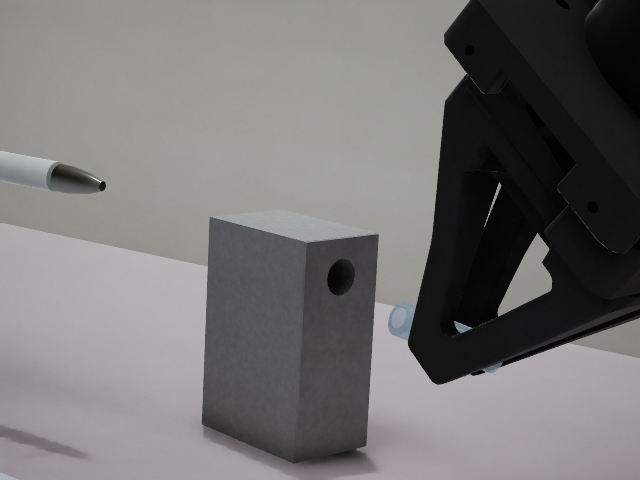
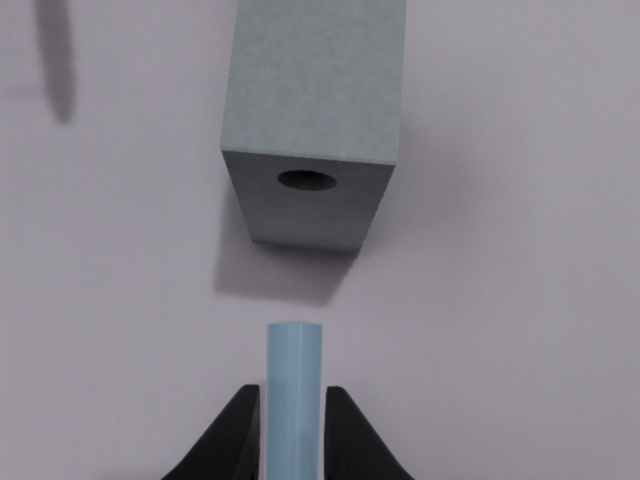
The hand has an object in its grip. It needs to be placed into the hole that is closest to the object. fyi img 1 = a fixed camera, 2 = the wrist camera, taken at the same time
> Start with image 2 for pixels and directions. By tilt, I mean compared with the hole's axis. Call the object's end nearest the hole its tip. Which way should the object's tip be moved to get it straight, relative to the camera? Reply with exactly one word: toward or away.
away
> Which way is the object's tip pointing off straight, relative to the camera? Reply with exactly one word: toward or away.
toward
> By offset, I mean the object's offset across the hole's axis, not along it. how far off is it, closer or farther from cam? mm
farther, 7 mm
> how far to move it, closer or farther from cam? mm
closer, 7 mm
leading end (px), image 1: (398, 318)
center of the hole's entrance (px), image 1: (341, 277)
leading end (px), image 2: (294, 321)
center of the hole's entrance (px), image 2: (307, 181)
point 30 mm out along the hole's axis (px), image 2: (291, 353)
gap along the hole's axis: 24 mm
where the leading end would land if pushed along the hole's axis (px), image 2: (306, 192)
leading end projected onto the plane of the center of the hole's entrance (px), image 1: (339, 300)
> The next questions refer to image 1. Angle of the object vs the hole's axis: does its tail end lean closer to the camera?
no
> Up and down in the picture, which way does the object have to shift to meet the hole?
Up
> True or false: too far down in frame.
True
